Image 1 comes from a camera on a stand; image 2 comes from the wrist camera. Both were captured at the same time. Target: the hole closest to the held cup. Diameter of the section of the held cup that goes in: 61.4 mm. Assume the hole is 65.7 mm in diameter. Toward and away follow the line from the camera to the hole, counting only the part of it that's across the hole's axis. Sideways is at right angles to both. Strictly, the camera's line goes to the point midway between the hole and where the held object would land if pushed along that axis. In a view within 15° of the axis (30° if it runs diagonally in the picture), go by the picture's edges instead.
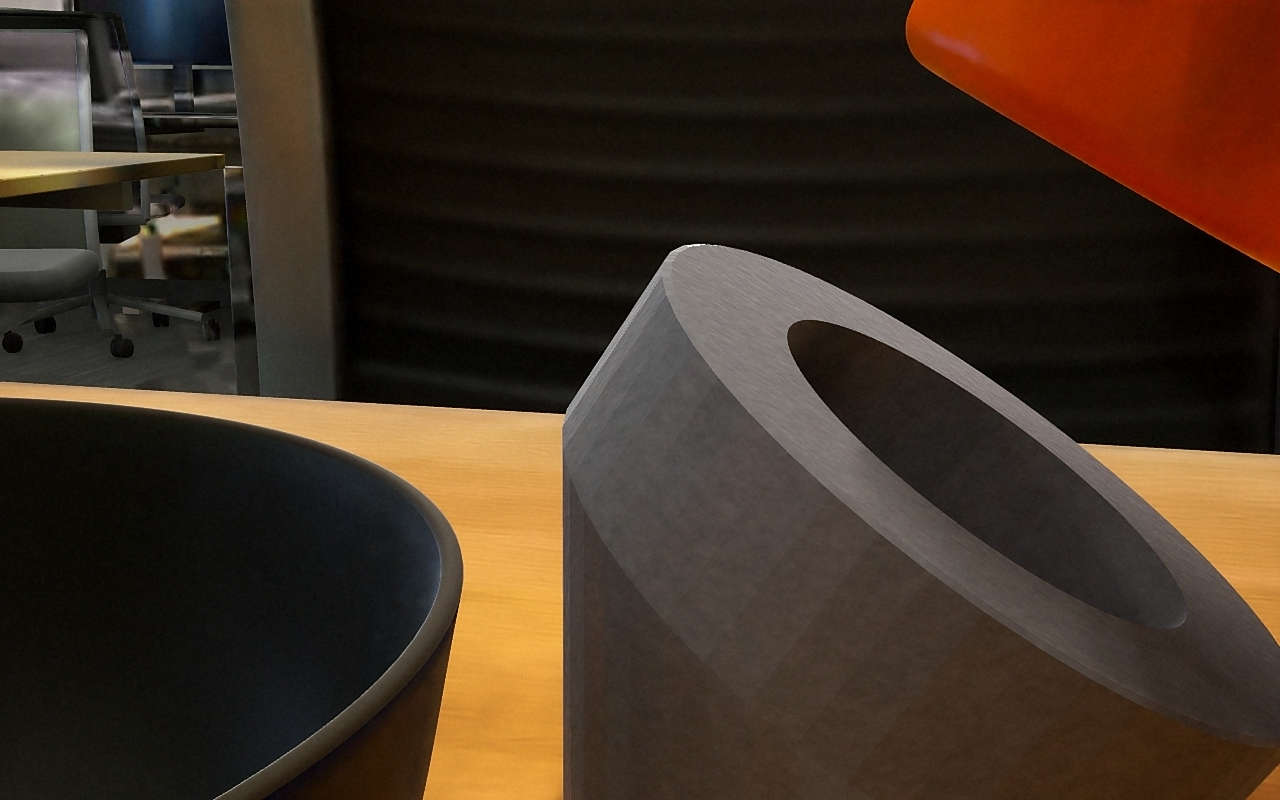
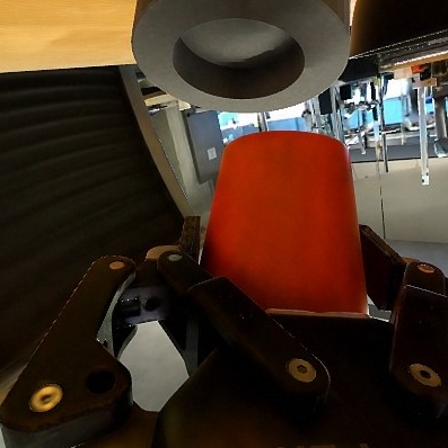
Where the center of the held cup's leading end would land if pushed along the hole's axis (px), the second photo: (288, 67)
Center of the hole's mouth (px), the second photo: (237, 66)
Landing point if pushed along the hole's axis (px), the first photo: (892, 448)
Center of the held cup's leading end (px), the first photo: (1102, 169)
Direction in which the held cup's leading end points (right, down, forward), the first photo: [-0.48, 0.83, 0.29]
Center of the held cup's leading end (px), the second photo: (284, 147)
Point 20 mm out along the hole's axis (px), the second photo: (233, 103)
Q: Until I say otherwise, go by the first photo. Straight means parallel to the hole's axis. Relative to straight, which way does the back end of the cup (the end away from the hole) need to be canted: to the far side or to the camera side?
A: Camera side
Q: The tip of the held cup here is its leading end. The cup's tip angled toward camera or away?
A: toward
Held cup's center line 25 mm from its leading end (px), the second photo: (281, 200)
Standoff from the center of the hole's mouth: 41.8 mm
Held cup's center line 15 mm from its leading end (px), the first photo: (1177, 53)
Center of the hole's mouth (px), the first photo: (985, 463)
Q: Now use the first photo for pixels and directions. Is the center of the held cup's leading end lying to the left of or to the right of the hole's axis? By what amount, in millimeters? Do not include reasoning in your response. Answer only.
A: 10.7 mm left
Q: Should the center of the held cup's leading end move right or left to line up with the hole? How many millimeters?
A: 10.7 mm right
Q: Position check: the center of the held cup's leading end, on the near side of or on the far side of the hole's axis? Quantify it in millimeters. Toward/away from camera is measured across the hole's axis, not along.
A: 23.2 mm to the near side
